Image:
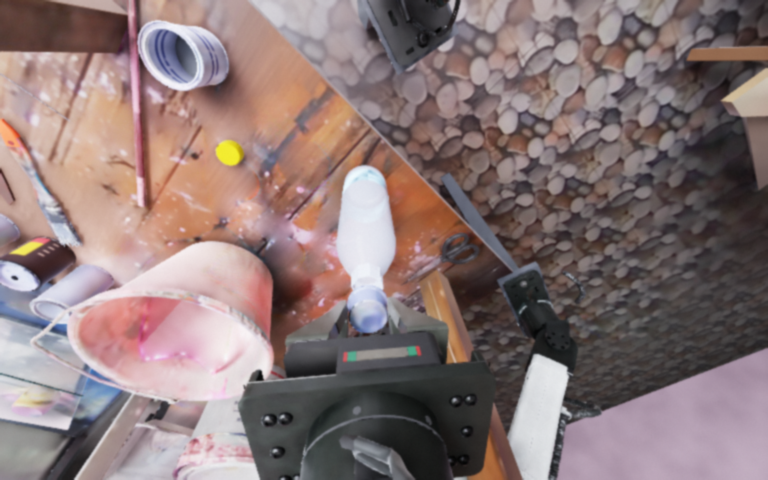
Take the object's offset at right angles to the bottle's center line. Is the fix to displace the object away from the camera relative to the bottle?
No

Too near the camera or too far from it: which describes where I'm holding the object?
Too far from it.

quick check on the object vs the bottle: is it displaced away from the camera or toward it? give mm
away from the camera, 5.7 mm

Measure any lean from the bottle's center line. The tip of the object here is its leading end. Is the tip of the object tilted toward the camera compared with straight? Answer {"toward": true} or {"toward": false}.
{"toward": false}

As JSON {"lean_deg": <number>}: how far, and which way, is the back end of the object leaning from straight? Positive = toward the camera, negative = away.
{"lean_deg": 14.1}

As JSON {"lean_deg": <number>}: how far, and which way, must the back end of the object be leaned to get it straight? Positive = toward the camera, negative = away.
{"lean_deg": -14.1}
